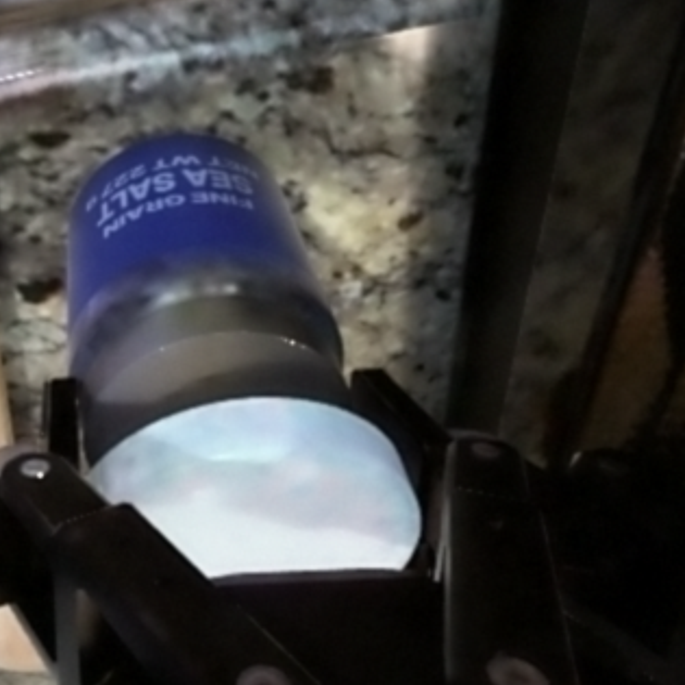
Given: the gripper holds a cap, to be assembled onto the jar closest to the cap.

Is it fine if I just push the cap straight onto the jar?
Not yet. Shift the cap 3.8 mm towards the camera. Then guide it straight on.

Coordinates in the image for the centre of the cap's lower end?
(236, 510)

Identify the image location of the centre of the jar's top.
(217, 436)

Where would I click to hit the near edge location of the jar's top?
(195, 337)

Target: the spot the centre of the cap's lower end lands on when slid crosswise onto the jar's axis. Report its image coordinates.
(231, 499)

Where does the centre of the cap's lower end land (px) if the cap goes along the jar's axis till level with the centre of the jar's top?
(222, 447)

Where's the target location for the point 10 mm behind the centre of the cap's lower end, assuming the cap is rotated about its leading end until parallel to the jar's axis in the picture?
(246, 554)
